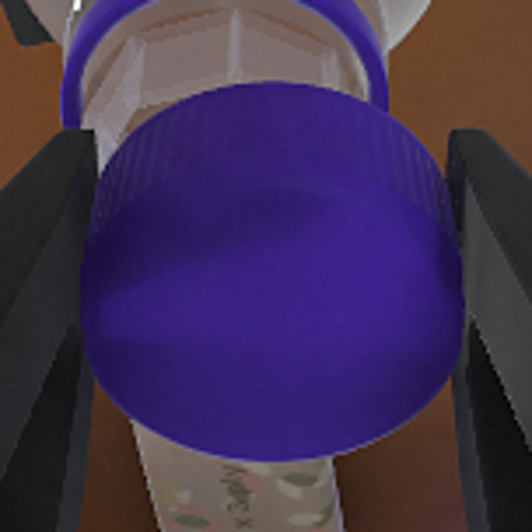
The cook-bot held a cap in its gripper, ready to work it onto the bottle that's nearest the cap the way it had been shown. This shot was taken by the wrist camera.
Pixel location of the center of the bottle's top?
(223, 191)
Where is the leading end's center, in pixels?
(271, 224)
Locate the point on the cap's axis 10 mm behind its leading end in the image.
(272, 321)
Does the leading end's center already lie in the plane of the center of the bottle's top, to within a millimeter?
Yes
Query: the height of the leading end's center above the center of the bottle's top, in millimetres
0.9 mm
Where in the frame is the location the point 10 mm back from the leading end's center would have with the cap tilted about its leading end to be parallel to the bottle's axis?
(273, 322)
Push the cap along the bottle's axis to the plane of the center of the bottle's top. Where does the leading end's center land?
(271, 216)
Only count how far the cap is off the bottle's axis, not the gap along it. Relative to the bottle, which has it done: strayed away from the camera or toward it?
away
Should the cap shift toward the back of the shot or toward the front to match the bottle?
Toward the front
